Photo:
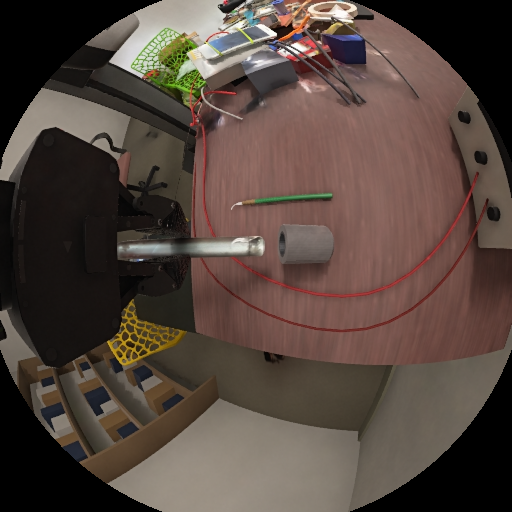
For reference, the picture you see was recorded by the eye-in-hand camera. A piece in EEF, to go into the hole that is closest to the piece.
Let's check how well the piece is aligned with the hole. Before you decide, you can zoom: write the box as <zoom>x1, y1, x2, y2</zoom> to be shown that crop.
<zoom>180, 190, 290, 300</zoom>
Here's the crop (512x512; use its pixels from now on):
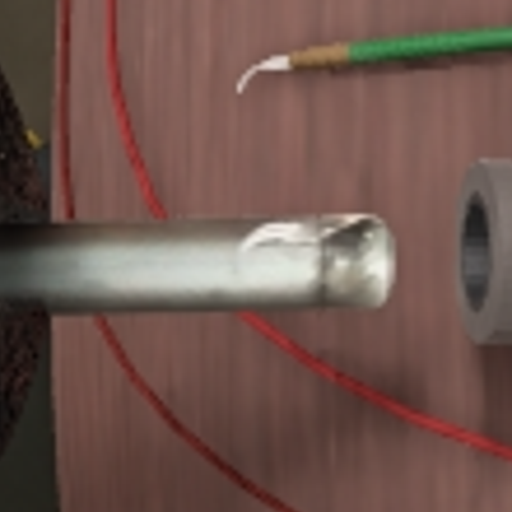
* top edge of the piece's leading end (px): [388, 220]
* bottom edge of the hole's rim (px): [475, 303]
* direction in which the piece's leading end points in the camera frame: [0.99, -0.02, 0.14]
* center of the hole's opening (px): [475, 252]

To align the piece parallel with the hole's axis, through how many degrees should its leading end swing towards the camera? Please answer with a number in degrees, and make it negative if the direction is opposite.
1
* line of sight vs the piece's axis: 80°

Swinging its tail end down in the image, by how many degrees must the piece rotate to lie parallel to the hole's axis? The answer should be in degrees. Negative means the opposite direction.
0

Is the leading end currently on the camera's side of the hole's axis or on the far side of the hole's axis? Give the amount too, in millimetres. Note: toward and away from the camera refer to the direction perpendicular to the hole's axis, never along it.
Unclear from this view: probably between 1.0 mm to the camera's side and 16.0 mm to the far side. A closer look or another angle would help.

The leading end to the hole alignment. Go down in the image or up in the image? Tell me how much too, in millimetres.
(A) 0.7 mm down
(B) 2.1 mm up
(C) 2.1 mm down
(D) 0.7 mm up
B
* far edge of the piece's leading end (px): [381, 261]
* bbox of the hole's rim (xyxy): [462, 202, 489, 302]
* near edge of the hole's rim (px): [489, 252]
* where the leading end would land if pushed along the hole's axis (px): [463, 261]
